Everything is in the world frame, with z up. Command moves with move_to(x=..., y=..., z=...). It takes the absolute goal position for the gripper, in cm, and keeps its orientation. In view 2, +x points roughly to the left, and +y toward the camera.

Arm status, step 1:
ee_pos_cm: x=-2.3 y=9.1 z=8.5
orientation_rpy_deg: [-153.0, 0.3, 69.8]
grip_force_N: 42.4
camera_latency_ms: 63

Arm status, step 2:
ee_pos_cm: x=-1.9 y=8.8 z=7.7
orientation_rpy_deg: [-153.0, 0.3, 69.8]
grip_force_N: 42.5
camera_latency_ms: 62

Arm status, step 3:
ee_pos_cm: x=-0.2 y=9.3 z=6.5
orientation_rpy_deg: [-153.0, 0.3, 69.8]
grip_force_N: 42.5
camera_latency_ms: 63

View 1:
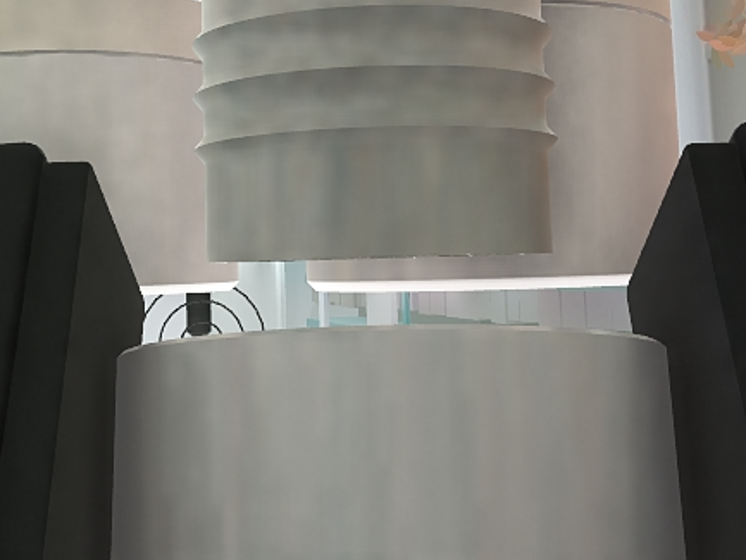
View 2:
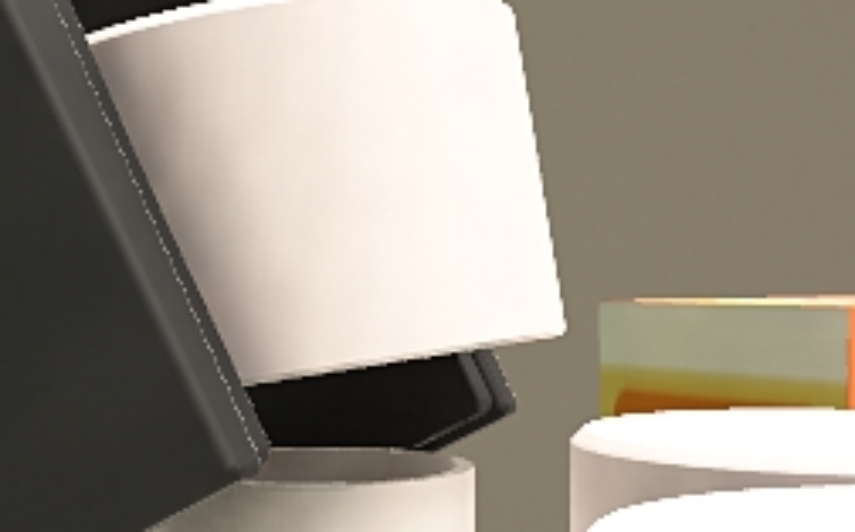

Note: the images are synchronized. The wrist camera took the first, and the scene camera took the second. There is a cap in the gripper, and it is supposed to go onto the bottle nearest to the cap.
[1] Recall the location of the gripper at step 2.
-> x=-1.9 y=8.8 z=7.7
